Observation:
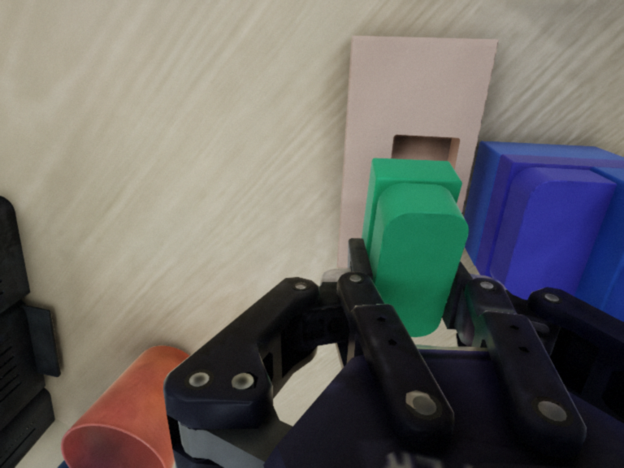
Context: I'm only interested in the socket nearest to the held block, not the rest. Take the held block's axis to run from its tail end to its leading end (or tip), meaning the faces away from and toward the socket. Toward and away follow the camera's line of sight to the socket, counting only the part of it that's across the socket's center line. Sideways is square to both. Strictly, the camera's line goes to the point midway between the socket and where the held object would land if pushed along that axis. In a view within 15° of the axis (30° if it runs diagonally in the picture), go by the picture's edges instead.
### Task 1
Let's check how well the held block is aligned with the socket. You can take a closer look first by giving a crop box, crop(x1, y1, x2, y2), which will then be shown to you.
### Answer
crop(290, 100, 530, 340)
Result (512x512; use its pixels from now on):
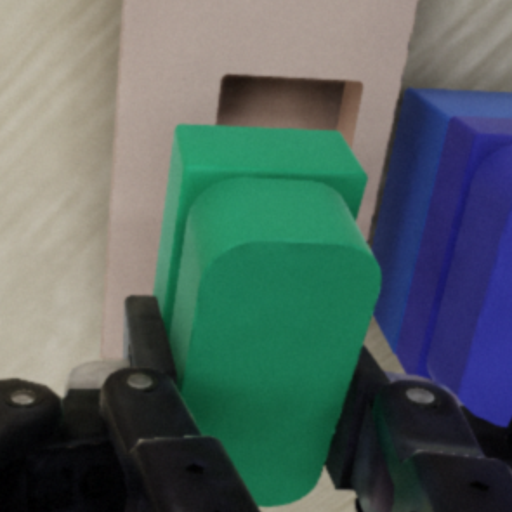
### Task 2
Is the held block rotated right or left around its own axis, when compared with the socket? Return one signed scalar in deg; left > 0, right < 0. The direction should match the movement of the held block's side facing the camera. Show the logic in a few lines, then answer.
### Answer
Across its leading end, its midline runs from [156, 262] to [307, 269]
Matched to the socket, that would run from [156, 263] to [307, 268]
So it's rolled about 1° right
Answer: -1
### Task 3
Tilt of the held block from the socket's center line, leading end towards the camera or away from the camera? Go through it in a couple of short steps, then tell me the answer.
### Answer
If it were straight, the held block would be seen about 23° from end-on
It's seen about 34° from end-on
Its tail end leans 34 - 23 = 11° away from the camera, so its leading end points towards the camera
Answer: towards
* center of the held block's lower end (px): [231, 266]
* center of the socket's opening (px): [272, 206]
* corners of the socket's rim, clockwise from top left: [221, 73], [364, 81], [318, 324], [193, 314]
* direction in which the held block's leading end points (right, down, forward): [0.05, -0.57, 0.82]
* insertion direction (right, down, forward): [0.13, -0.41, 0.90]
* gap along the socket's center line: 40.1 mm
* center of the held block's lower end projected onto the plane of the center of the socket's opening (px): [219, 204]
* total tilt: 11°
